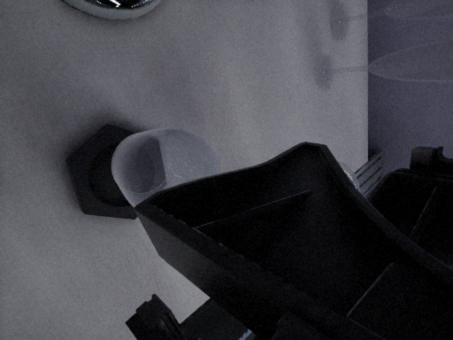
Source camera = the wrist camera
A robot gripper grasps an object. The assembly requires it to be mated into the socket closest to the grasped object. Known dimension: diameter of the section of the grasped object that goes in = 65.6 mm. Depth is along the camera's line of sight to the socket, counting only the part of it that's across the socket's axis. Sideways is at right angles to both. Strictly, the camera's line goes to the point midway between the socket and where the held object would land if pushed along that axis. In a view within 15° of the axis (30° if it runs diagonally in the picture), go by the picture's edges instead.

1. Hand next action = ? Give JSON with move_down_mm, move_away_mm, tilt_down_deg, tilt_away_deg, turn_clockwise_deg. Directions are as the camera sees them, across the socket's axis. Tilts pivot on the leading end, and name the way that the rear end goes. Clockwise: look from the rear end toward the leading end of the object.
{"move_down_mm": 18.0, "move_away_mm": -5.2, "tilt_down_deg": 0, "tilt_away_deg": 0, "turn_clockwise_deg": 0}
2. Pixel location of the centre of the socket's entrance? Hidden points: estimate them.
(124, 175)
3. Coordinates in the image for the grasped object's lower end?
(143, 164)
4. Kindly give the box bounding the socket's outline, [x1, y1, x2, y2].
[88, 142, 154, 207]
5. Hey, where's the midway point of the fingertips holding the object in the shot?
(336, 217)
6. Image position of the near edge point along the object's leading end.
(114, 149)
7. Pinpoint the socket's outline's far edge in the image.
(151, 186)
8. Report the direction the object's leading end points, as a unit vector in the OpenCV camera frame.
[-0.64, -0.19, 0.74]
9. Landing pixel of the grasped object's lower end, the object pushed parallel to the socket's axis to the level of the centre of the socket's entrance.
(136, 161)
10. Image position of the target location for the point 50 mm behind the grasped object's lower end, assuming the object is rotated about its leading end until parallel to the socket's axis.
(168, 173)
